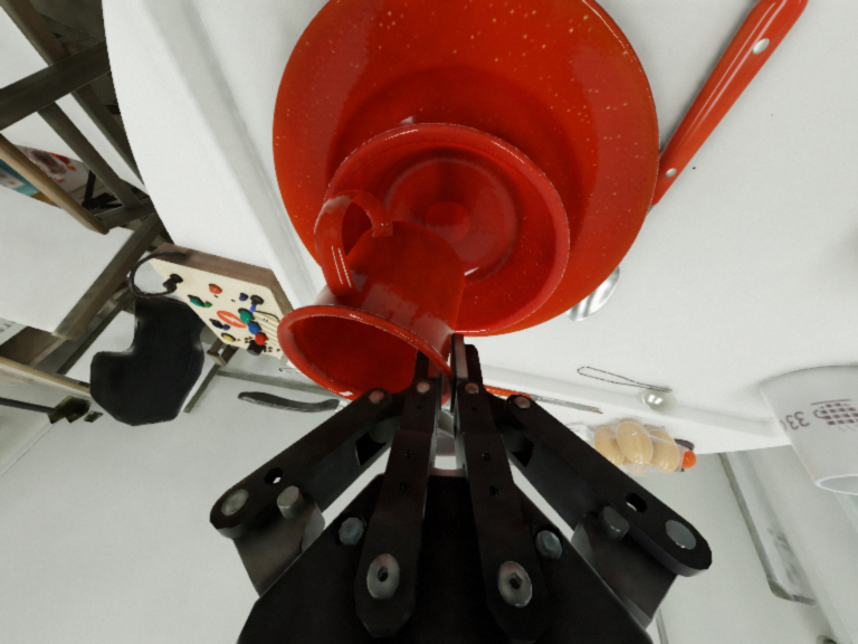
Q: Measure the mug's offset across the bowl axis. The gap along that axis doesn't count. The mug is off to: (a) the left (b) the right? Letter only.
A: a
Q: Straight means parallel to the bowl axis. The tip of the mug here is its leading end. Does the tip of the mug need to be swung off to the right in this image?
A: No.
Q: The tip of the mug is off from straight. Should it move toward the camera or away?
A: toward
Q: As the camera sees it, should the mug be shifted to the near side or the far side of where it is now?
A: the near side
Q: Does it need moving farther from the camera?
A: No.
